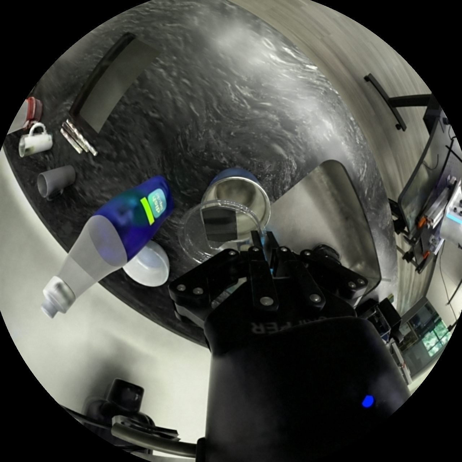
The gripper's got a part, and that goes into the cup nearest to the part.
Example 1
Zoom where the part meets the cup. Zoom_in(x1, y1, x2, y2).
zoom_in(150, 160, 290, 300)
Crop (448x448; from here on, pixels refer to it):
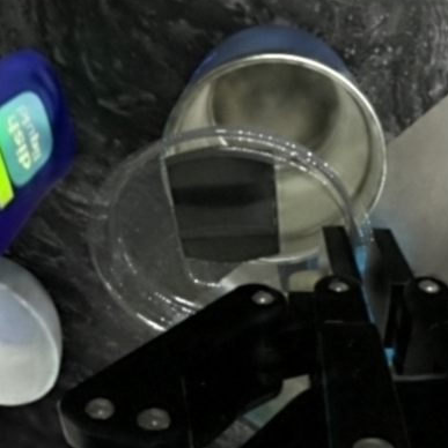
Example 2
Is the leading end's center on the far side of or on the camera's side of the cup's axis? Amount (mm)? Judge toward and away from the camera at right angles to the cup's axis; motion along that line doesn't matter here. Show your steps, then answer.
Leading end at (231, 229), cup at (274, 167)
Gap along the axis ≈ 36.4 mm
Pushed straight in, it lands at (237, 186)
Its miss has a component of 20.3 px away from the camera
Scale that way ≈ 2.36 px/mm
Offset = 20.3 / 2.36 = 8.6 mm
=> far side, 8.6 mm
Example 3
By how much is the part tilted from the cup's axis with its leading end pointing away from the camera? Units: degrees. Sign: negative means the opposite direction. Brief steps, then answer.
Leading end at (231, 229)
10 mm back along its center line: (229, 249)
If it were straight, that would be at (229, 244)
The difference has a component of 4.9 px away from the camera
At about 2.72 px/mm, that's 4.9 / 2.72 = 1.8 mm
Its rear end leans asin(1.8 / 10) = 10° that way, so its leading end points towards the camera
=> -10
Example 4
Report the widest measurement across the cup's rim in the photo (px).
213 px
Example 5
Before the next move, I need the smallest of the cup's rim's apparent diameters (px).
197 px
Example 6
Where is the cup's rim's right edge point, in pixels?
(380, 174)
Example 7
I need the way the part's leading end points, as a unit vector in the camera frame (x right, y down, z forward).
[0.03, -0.62, 0.79]
